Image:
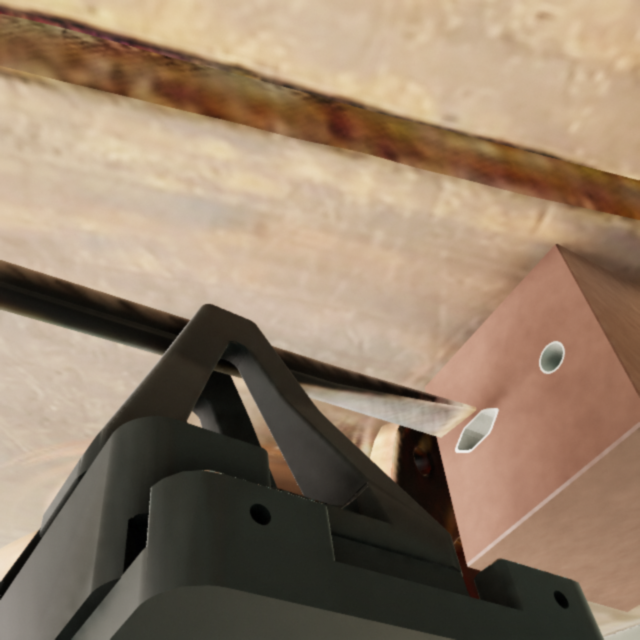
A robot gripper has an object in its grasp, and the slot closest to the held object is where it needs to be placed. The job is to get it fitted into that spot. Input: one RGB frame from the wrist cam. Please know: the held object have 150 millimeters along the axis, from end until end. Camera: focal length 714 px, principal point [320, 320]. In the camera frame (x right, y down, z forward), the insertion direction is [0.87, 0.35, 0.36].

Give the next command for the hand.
Swing the object's rear end 3° toward the top of the picture and 7° away from the viewer, pivoting on its leading end. Then push it straight in.
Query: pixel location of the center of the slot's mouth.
[476, 430]
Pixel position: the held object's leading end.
[457, 422]
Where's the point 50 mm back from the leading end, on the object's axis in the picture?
[319, 380]
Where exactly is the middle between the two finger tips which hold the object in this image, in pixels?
[212, 336]
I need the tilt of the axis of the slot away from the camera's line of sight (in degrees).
54°
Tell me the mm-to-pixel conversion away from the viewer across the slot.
2.0
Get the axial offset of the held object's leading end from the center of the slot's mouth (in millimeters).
7 mm
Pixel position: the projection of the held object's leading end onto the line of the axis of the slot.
[457, 423]
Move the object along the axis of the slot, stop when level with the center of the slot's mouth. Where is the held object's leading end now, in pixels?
[477, 429]
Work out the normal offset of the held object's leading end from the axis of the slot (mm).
0 mm
